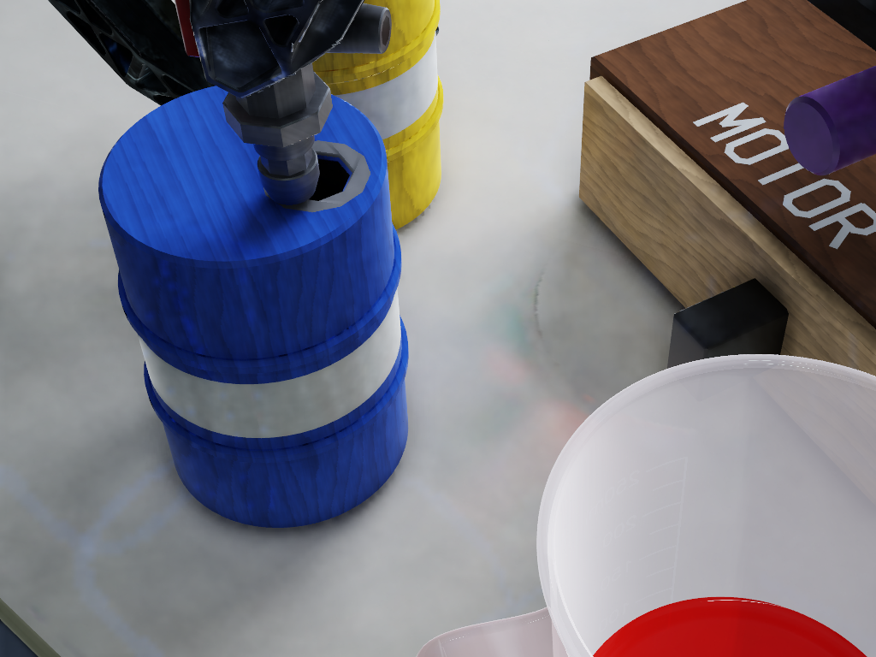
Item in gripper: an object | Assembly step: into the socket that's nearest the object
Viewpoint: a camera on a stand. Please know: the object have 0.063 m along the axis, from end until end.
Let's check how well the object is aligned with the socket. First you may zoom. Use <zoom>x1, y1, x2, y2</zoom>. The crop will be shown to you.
<zoom>160, 60, 410, 310</zoom>
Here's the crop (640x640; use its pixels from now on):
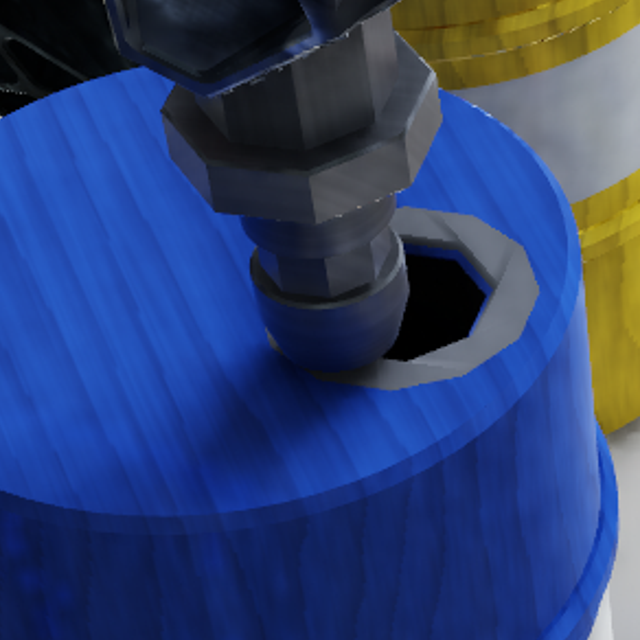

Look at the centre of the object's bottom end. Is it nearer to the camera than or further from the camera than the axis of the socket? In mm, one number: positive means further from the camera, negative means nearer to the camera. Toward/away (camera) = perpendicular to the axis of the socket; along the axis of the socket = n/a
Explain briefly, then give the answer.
Leading end at (339, 334), socket at (398, 295)
Gap along the axis ≈ 1.0 mm
Pushed straight in, it lands at (340, 343)
Its miss has a component of 40.0 px nearer to the camera
Scale that way ≈ 8.12 px/mm
Offset = 40.0 / 8.12 = 4.9 mm
Final answer: -4.9

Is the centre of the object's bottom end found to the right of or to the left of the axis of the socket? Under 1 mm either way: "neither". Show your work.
Leading end at (339, 334), socket at (398, 295)
Gap along the axis ≈ 1.0 mm
Pushed straight in, it lands at (340, 343)
Its miss has a component of 64.3 px to the left
Scale that way ≈ 12.58 px/mm
Offset = 64.3 / 12.58 = 5.1 mm
Final answer: Left

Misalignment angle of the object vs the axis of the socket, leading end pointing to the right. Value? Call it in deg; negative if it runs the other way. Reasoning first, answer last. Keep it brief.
Leading end at (339, 334)
20 mm back along its center line: (305, 131)
If it were straight, that would be at (308, 131)
The difference has a component of 3.7 px to the left
At about 13.4 px/mm, that's 3.7 / 13.4 = 0.3 mm
Its top leans asin(0.3 / 20) = 1° that way, so its leading end points to the right
Final answer: +1
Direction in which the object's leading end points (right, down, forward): [0.05, 0.69, 0.73]
